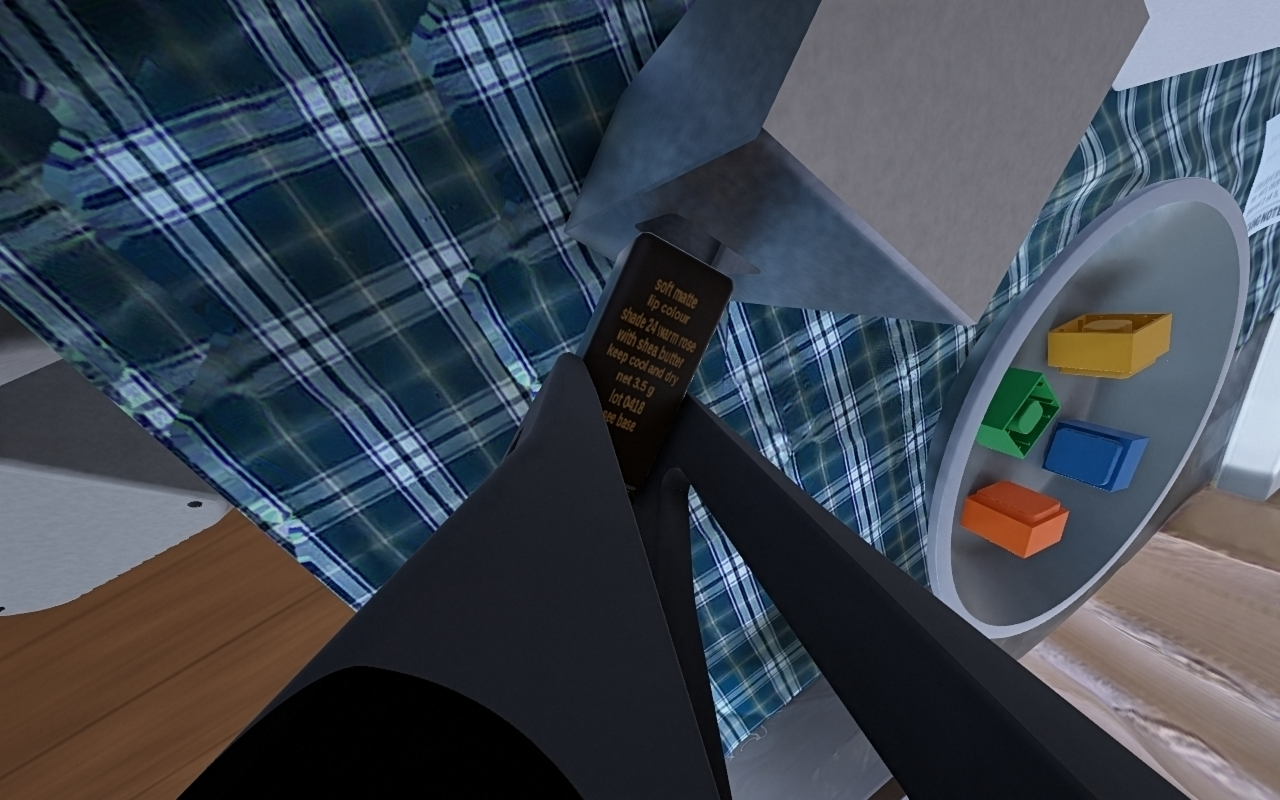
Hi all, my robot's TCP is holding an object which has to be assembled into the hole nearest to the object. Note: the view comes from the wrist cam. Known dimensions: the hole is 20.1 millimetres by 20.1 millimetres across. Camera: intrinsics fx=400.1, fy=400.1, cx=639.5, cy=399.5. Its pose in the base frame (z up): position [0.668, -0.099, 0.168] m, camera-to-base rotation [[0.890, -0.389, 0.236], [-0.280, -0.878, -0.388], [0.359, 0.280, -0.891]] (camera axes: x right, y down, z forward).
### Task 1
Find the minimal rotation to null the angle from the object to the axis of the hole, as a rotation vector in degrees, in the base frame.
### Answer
[1, -1, 0]

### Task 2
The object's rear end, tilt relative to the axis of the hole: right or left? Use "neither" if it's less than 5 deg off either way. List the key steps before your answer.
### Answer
Leading end at (677, 261)
20 mm back along its center line: (632, 360)
If it were straight, that would be at (631, 359)
The difference has a component of 1.1 px right
At about 5.27 px/mm, that's 1.1 / 5.27 = 0.2 mm
Its rear end leans asin(0.2 / 20) = 1° that way, so its leading end points left
So: neither

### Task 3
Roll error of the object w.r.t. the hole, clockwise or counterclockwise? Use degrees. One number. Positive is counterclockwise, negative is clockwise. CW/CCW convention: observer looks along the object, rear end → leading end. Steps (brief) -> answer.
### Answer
Across its leading end, its midline runs from (631, 236) to (719, 284)
Matched to the hole, that would run from (634, 235) to (715, 285)
So it's rolled about 10° counterclockwise
So: +10

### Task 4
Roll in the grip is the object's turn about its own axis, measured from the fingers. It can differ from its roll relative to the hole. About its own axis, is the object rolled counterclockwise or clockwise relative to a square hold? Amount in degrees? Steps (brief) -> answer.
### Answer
Across its leading end, its midline runs from (631, 236) to (719, 284)
Square in the fingers, that would run from (633, 235) to (716, 285)
So it's rolled about 7° counterclockwise
So: counterclockwise, 7 deg

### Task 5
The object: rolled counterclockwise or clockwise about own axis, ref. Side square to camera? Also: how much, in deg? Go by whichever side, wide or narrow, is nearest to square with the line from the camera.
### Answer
clockwise, 13 deg

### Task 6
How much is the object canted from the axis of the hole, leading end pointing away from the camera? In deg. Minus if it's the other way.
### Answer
+1

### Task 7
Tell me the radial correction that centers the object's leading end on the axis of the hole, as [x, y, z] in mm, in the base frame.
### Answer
[1.4, -1.4, 0.4]

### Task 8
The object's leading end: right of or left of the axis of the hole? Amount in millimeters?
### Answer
left, 1.9 mm

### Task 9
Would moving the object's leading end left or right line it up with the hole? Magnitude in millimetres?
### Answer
right, 1.9 mm

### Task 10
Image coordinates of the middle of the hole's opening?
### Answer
(694, 248)

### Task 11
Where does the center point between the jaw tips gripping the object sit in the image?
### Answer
(613, 397)

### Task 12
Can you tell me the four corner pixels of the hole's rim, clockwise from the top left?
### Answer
(630, 225), (675, 211), (766, 274), (708, 274)

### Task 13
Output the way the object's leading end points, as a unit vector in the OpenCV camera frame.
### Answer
[0.42, -0.91, -0.09]

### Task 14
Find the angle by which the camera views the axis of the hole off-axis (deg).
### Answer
75 deg

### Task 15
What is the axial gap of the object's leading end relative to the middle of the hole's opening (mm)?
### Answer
3.6 mm

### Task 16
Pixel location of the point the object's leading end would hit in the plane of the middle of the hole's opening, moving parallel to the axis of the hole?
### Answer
(685, 243)
